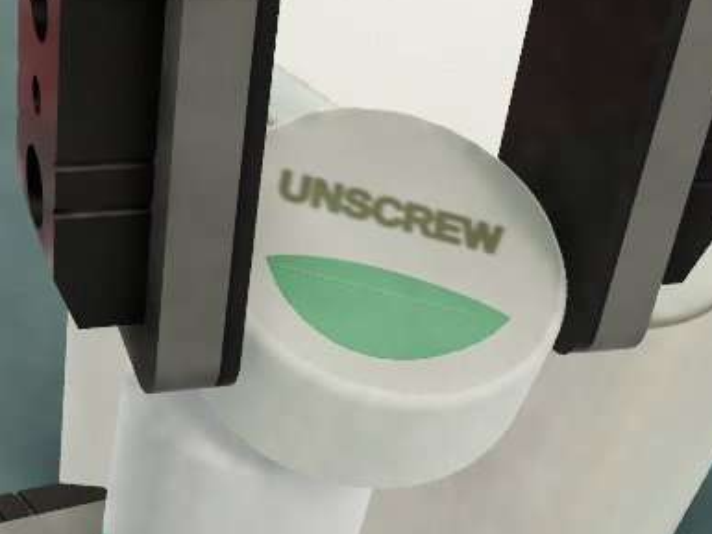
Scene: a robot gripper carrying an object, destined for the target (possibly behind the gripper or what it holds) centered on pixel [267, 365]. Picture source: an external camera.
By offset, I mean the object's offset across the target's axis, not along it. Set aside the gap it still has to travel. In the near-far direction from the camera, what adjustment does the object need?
Move it nearer the camera.

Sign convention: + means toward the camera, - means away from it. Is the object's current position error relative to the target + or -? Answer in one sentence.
The error is -.

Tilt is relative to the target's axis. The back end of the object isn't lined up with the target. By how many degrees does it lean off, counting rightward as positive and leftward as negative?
+5°

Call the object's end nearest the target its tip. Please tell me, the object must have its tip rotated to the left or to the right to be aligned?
To the right.

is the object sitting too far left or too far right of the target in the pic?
too far right

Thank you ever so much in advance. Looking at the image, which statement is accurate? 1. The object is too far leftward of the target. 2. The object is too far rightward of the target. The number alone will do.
2

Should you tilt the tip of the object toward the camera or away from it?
toward

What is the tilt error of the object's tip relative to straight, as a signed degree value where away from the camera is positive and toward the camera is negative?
+9°
